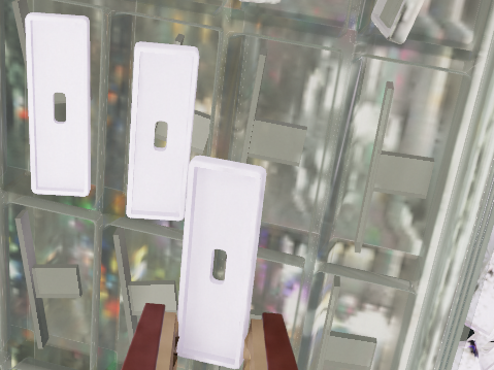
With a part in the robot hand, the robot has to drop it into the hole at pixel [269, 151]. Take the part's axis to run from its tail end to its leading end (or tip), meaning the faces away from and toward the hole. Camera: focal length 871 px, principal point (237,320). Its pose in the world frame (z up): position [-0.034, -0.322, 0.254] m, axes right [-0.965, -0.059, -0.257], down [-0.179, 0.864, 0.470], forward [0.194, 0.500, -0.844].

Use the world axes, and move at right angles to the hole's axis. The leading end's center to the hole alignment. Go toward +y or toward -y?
-y
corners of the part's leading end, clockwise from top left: (194,153), (268,166), (244,362), (179,347)
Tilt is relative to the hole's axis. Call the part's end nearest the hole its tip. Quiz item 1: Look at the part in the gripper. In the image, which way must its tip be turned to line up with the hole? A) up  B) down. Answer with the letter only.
A
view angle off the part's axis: 28.5°
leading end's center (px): (220,263)
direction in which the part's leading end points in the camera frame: [0.26, -0.44, 0.86]
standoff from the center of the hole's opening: 0.0309 m
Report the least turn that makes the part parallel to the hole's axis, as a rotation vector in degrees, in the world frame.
[-2, 0, 0]
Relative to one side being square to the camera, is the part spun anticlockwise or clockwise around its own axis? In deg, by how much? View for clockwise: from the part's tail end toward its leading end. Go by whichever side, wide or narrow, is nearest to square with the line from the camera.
anticlockwise, 26.9°
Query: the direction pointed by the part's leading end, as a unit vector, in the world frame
[-0.01, 0.03, -1.00]
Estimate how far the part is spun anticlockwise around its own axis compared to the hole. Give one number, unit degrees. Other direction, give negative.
+1.4
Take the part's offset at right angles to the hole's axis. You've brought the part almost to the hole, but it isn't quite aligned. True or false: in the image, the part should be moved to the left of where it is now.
False
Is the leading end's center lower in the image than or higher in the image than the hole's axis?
lower
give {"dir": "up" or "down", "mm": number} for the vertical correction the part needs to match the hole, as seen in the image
{"dir": "up", "mm": 9.6}
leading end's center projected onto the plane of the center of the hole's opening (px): (263,198)
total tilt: 1.6°
